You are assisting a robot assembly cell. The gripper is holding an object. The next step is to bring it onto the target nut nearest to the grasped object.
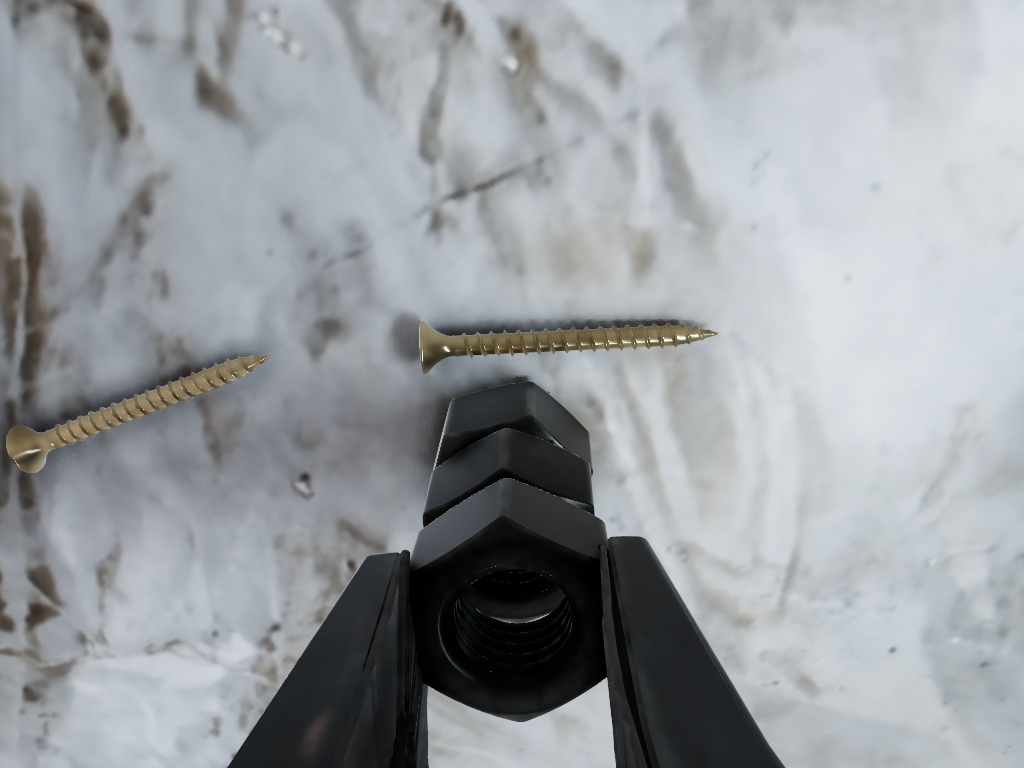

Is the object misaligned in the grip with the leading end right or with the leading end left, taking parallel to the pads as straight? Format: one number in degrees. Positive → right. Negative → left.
0.0
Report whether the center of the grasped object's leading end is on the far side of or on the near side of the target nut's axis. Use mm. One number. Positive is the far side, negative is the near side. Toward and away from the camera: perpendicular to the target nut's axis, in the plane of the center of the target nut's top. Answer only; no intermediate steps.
-2.8
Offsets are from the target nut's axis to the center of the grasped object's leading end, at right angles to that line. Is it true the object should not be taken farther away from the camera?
No
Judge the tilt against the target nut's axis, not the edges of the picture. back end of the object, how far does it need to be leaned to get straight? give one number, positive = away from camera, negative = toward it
+9.8°
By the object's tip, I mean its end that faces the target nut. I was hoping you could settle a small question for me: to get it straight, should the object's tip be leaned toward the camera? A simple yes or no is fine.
Yes
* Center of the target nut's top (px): [511, 555]
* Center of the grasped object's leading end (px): [515, 570]
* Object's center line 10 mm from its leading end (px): [512, 618]
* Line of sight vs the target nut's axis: 37.8°
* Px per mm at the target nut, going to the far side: 6.6
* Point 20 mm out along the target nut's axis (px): [504, 678]
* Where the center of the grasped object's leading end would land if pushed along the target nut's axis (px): [516, 537]
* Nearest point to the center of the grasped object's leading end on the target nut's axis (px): [509, 589]
